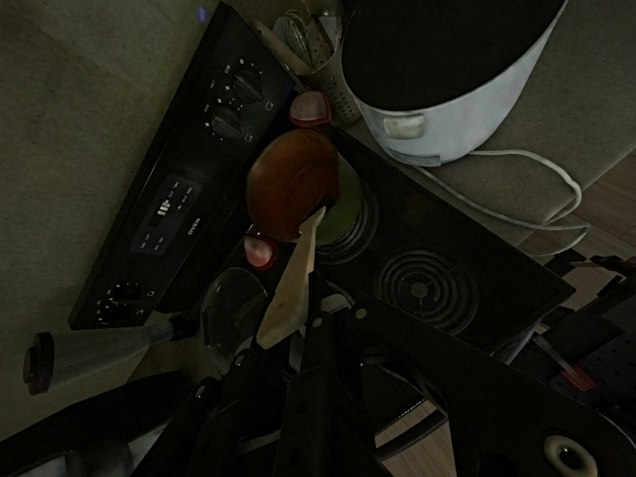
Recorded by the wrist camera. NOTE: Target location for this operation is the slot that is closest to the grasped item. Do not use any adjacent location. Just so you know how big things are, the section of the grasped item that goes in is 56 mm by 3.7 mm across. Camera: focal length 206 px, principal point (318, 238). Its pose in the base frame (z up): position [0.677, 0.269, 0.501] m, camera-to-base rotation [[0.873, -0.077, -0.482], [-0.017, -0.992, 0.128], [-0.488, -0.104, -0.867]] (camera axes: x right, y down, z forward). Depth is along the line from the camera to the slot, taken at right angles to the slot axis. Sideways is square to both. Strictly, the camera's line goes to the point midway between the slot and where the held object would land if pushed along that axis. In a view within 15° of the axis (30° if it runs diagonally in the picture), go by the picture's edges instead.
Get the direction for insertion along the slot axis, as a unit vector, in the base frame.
[-0.31, 0.54, -0.79]

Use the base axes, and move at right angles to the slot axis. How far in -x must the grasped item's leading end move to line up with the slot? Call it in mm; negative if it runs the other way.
2.4

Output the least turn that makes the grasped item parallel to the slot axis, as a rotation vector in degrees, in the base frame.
[7, -4, -6]

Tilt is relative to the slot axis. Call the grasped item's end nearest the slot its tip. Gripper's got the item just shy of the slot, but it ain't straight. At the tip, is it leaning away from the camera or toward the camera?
Away

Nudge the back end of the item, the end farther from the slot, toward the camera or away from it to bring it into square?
Away from it

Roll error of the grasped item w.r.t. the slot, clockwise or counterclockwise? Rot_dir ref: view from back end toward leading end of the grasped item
Clockwise

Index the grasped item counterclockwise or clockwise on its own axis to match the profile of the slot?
Counterclockwise

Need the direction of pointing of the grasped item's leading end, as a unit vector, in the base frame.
[-0.41, 0.40, -0.82]

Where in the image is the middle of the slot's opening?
(315, 209)

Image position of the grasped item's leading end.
(313, 215)

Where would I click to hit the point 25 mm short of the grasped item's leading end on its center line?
(312, 217)

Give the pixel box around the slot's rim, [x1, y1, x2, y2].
[306, 198, 325, 220]

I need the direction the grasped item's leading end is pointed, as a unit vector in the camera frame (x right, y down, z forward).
[0.03, -0.28, 0.96]

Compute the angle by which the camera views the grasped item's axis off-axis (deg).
10

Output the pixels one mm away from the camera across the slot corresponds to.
0.5

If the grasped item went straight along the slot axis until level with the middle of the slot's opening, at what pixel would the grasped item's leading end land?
(316, 207)
